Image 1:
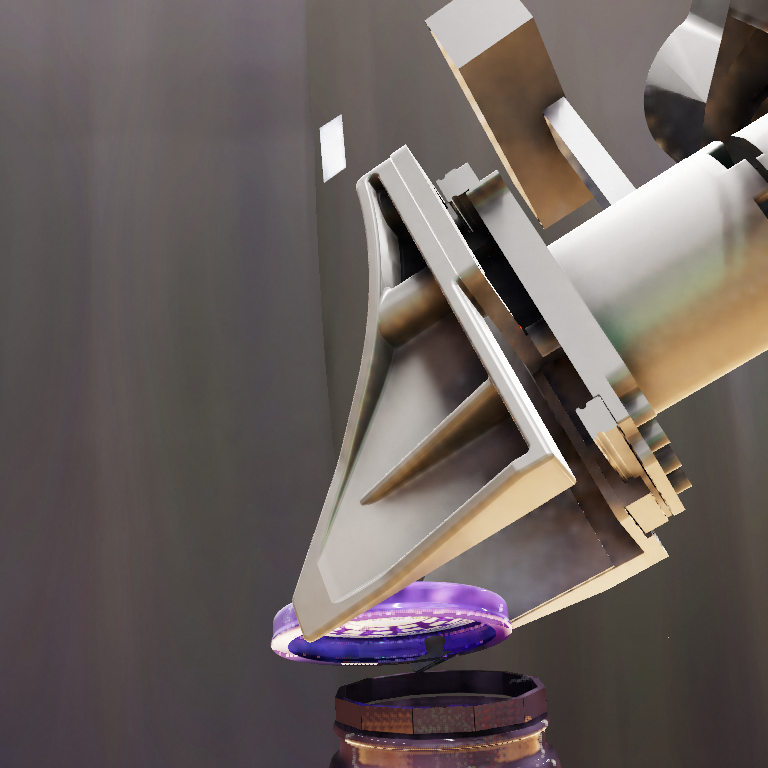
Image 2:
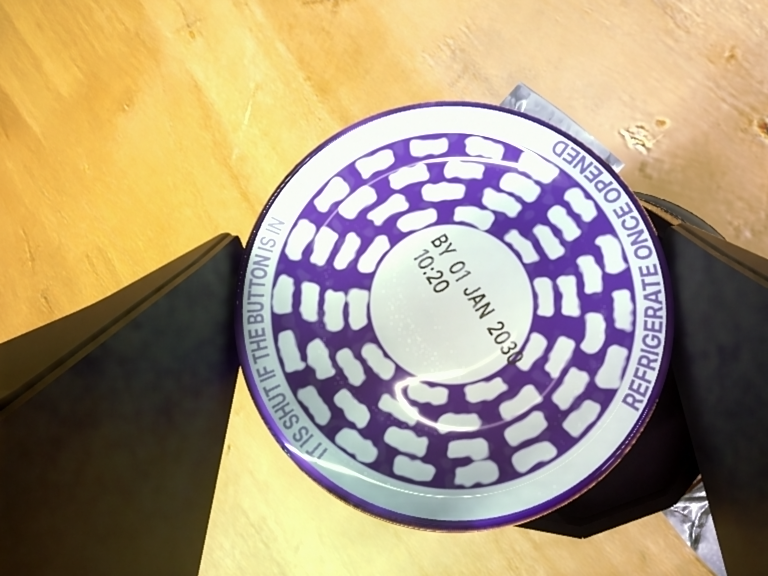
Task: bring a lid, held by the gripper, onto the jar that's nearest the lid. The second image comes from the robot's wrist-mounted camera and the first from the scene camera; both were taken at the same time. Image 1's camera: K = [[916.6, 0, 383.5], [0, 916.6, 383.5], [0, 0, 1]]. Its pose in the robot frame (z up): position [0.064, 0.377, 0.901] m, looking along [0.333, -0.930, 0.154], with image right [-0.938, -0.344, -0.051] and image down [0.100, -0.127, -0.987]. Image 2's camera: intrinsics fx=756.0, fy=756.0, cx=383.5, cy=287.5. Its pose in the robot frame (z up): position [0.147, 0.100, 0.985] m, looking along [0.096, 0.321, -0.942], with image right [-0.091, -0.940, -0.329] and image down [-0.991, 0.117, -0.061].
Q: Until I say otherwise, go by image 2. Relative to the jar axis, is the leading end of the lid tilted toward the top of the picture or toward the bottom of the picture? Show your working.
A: Leading end at (449, 311)
10 mm back along its center line: (451, 298)
If it were straight, that would be at (432, 309)
The difference has a component of 10.5 px toward the top of the picture
At about 6.85 px/mm, that's 10.5 / 6.85 = 1.5 mm
Its tail end leans asin(1.5 / 10) = 9° that way, so its leading end points toward the bottom of the picture
=> down

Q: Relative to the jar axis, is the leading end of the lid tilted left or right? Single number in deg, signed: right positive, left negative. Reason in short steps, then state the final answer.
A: Leading end at (449, 311)
10 mm back along its center line: (451, 298)
If it were straight, that would be at (432, 309)
The difference has a component of 18.7 px right
At about 6.64 px/mm, that's 18.7 / 6.64 = 2.8 mm
Its tail end leans asin(2.8 / 10) = 16° that way, so its leading end points left
=> -16

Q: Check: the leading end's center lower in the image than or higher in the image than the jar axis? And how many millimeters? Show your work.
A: Leading end at (449, 311), jar at (549, 356)
Gap along the axis ≈ 14.1 mm
Pushed straight on, it lands at (469, 314)
Its miss has a component of 42.4 px toward the top of the picture
Scale that way ≈ 5.79 px/mm
Offset = 42.4 / 5.79 = 7.3 mm
=> higher, 7.3 mm

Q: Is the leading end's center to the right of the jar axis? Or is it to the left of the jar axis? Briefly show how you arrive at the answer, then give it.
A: Leading end at (449, 311), jar at (549, 356)
Gap along the axis ≈ 14.1 mm
Pushed straight on, it lands at (469, 314)
Its miss has a component of 80.4 px left
Scale that way ≈ 5.77 px/mm
Offset = 80.4 / 5.77 = 13.9 mm
=> left
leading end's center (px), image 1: (392, 642)
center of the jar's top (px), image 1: (438, 686)
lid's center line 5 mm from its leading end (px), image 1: (390, 624)
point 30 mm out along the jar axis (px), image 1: (432, 579)
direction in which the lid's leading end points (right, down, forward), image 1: [0.06, 0.88, -0.46]
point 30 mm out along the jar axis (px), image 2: (522, 361)
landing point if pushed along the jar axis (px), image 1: (394, 695)
